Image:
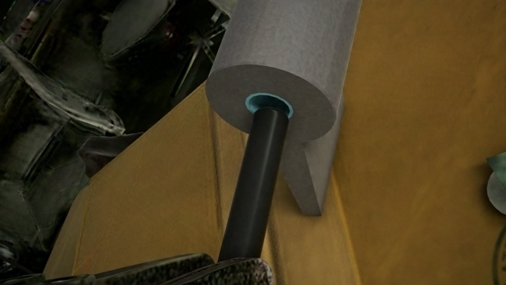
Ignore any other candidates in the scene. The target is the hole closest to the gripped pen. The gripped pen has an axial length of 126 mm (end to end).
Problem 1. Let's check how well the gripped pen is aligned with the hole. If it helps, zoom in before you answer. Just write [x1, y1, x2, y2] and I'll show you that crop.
[190, 60, 390, 260]
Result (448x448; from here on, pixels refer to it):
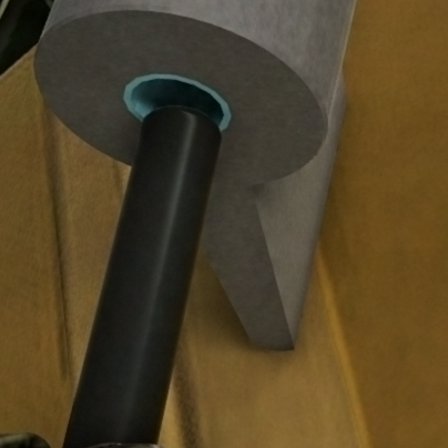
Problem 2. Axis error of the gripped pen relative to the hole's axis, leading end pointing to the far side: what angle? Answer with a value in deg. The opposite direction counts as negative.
-3
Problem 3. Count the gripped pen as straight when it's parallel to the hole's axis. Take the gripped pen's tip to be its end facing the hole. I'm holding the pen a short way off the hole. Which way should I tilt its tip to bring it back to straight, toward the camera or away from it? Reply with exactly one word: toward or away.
away
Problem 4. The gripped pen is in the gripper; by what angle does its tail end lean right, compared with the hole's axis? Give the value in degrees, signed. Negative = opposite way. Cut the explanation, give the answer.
3
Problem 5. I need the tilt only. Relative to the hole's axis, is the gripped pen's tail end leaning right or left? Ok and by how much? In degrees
3° right
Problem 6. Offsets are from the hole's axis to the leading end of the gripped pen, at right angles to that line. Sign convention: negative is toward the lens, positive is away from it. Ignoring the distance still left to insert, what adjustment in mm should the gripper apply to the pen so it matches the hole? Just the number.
-1
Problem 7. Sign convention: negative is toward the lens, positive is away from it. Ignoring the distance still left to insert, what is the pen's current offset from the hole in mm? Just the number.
1
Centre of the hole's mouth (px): [176, 106]
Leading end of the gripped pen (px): [184, 120]
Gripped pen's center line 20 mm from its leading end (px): [152, 258]
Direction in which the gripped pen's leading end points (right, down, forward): [0.21, -0.88, 0.43]
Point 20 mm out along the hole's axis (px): [137, 237]
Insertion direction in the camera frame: [0.26, -0.84, 0.47]
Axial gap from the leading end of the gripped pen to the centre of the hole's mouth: 1 mm
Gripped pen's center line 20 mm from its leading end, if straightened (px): [145, 252]
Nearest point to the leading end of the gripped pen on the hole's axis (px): [174, 115]
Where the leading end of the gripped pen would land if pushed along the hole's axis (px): [186, 112]
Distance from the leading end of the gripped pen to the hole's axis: 2 mm
